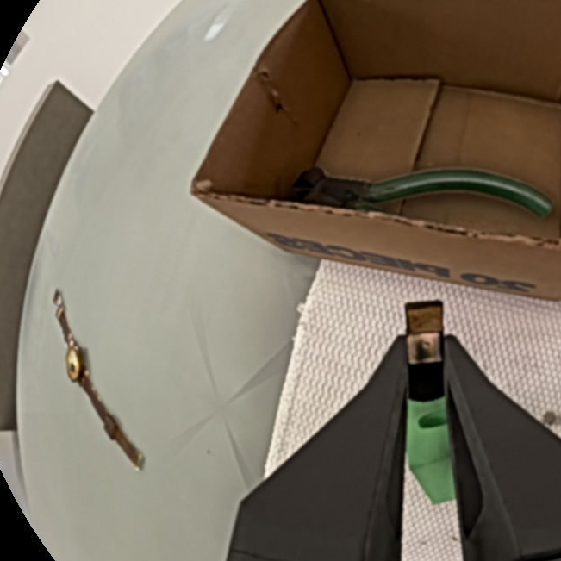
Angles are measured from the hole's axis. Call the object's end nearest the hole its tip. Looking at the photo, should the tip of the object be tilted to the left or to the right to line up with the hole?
To the right.

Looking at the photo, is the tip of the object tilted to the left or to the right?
To the left.

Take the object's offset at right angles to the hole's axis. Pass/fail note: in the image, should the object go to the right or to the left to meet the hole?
To the right

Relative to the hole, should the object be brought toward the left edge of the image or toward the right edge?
It should be brought toward the right edge.

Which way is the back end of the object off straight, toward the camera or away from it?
Toward the camera, by 5°.

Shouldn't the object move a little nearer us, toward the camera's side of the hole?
Yes

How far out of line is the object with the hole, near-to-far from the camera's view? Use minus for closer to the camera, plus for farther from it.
+6.1 mm

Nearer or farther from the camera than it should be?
farther
